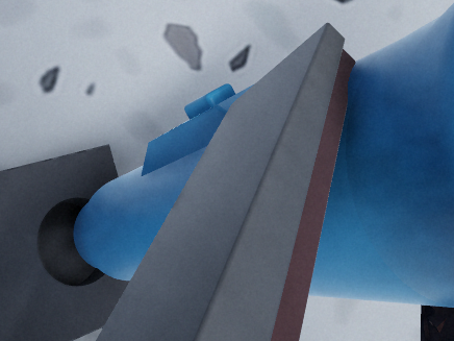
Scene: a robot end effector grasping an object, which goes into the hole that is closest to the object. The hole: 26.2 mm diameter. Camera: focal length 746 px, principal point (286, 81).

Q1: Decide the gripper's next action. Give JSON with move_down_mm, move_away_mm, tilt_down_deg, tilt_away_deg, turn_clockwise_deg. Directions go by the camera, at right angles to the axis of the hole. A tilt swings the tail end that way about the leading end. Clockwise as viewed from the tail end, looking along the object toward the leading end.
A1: {"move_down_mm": 0.6, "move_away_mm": -9.0, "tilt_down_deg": 0, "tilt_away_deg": 12, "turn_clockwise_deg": 0}
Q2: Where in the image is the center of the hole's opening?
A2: (79, 241)
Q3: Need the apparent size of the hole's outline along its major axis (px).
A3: 89 px
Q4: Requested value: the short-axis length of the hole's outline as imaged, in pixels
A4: 81 px
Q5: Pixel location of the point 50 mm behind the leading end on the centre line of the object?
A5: (168, 220)
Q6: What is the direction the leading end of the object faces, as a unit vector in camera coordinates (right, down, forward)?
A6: [-0.49, 0.23, 0.84]
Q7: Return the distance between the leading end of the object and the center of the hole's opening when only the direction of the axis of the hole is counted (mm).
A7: 3 mm
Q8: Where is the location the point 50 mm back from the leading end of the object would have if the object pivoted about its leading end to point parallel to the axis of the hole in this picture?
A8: (203, 210)
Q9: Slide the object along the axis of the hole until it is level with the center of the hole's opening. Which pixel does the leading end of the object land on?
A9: (105, 233)
